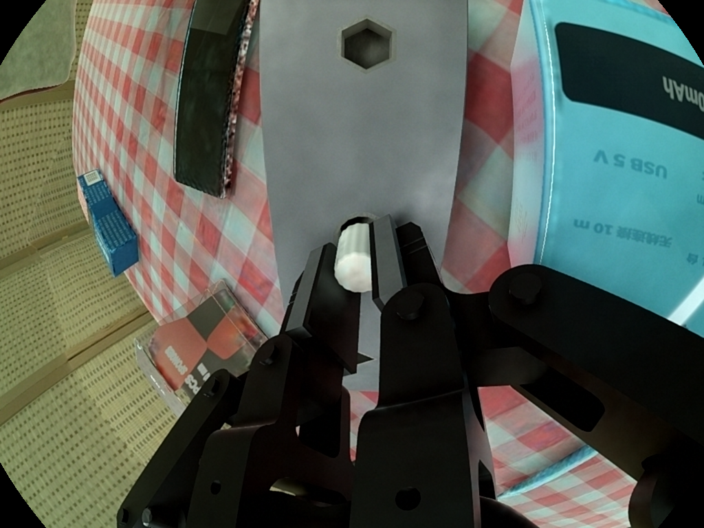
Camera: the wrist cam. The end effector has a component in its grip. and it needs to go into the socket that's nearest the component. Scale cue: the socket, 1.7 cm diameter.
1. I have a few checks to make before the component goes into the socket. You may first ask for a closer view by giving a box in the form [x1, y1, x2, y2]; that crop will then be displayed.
[300, 200, 410, 310]
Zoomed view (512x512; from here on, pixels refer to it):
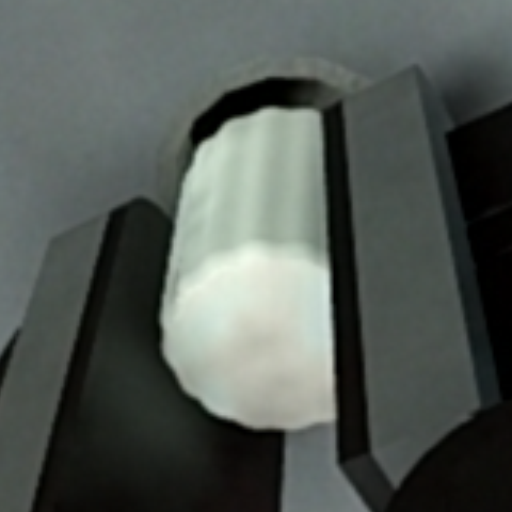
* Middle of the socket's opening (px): (289, 182)
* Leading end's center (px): (287, 195)
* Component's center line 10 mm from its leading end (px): (282, 270)
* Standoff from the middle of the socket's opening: 2.6 mm
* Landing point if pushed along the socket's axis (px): (288, 179)

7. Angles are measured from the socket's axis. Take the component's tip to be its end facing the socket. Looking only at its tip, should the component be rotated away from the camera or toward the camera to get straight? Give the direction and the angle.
Away from the camera, 3°
